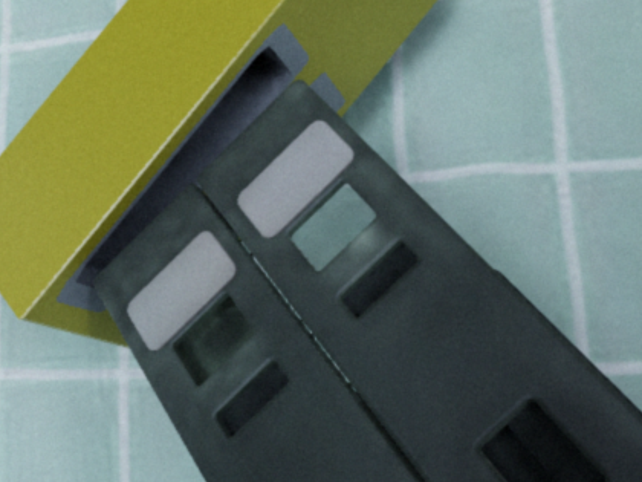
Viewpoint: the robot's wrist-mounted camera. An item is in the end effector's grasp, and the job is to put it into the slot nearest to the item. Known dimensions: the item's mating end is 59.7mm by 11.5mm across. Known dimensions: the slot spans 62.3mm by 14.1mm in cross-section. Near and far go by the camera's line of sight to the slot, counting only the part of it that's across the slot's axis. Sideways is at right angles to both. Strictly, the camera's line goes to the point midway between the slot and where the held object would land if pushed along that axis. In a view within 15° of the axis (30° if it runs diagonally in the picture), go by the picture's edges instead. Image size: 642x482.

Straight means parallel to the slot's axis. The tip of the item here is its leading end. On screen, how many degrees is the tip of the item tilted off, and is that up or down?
8°, up
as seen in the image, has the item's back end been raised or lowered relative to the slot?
it's been lowered.
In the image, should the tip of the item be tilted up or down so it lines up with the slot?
down
